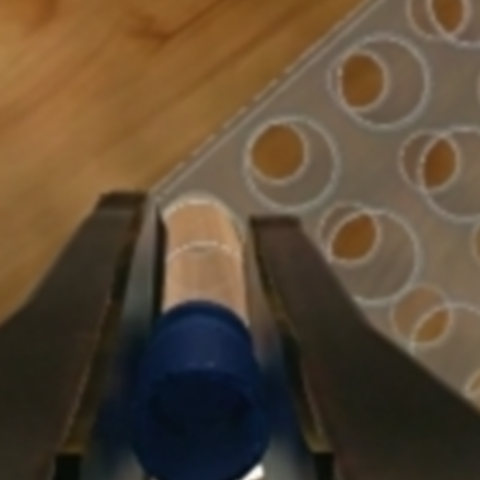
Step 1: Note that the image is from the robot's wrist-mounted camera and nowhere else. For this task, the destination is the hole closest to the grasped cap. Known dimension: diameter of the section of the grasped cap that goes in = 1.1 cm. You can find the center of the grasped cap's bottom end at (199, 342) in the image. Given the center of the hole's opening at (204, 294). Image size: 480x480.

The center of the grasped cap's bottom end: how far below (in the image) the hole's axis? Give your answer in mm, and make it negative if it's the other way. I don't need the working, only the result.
2.3

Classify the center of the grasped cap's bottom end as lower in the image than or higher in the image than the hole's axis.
lower

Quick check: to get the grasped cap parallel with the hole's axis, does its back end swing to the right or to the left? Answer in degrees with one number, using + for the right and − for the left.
1

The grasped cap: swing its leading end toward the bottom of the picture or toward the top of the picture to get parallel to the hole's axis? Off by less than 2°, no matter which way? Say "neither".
down

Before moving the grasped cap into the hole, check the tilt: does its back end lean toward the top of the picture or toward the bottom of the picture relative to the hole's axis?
down
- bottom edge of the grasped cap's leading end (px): (200, 390)
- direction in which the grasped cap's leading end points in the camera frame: [0.03, -0.19, 0.98]
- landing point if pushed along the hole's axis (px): (199, 314)
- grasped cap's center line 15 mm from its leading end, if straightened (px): (200, 378)
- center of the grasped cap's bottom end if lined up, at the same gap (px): (205, 319)
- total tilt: 16°
